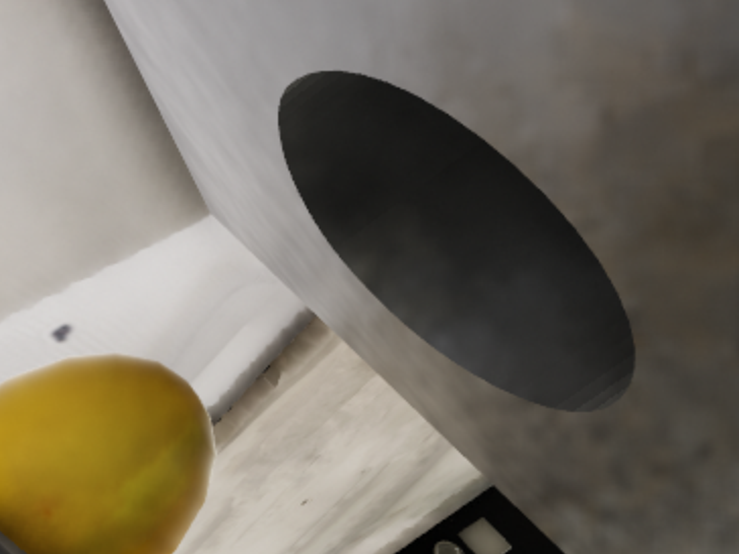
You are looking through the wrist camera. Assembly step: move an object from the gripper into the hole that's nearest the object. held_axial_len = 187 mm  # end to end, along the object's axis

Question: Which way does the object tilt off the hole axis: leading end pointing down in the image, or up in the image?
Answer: down
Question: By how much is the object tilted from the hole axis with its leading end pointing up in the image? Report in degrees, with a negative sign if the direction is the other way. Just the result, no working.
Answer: -5
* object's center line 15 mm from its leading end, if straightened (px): (96, 474)
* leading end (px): (200, 399)
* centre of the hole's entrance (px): (408, 243)
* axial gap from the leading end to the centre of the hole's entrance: 20.6 mm
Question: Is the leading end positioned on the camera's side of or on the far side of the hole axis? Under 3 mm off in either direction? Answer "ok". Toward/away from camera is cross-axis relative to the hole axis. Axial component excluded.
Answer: far side
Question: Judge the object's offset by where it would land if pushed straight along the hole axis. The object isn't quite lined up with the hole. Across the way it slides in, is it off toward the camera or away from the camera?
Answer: away
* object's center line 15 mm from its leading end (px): (90, 465)
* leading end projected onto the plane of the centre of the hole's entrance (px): (349, 291)
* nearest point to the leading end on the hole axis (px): (187, 404)
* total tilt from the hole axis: 5°
